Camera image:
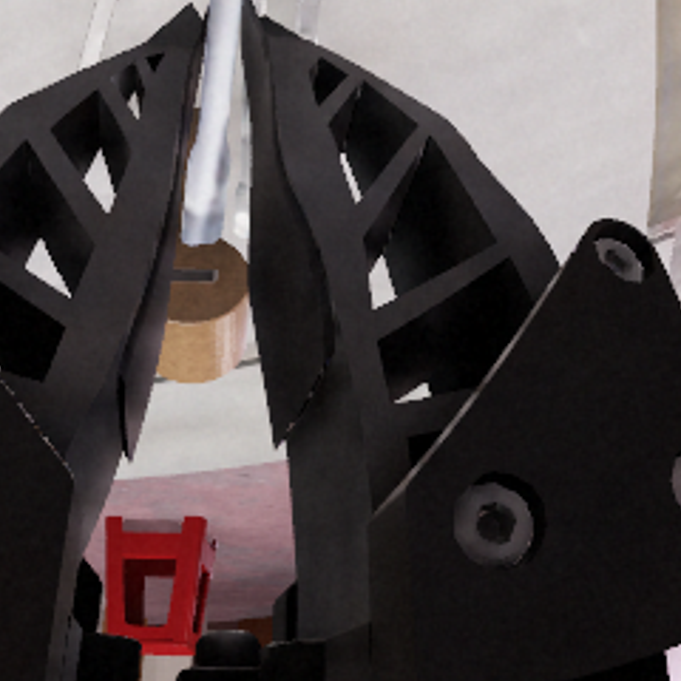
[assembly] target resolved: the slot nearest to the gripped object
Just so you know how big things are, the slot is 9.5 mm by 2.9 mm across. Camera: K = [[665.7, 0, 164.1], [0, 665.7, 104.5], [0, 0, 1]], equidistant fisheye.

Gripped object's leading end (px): [201, 243]
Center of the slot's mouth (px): [190, 275]
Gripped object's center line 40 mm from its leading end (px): [221, 49]
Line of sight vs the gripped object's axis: 49 degrees
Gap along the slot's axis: 13.1 mm

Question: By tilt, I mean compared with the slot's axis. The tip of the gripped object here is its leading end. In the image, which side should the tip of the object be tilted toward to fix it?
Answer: Right

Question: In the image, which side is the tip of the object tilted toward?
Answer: Left

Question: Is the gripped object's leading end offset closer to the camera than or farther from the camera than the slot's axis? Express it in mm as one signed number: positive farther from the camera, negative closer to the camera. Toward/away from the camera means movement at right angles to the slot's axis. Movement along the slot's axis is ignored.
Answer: -3.1

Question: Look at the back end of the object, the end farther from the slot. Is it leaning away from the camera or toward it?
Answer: Away

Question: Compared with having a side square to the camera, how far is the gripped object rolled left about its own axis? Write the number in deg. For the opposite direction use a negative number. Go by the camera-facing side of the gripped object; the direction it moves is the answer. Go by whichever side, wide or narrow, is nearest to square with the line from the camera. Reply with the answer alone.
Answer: -18

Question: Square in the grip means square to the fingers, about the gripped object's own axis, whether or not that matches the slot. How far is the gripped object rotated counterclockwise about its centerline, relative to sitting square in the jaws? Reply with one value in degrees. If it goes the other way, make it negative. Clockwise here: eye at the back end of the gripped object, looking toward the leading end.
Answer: 15

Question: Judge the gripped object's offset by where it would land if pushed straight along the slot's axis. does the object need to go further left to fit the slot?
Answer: yes

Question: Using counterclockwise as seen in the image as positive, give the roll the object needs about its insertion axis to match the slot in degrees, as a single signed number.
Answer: -15
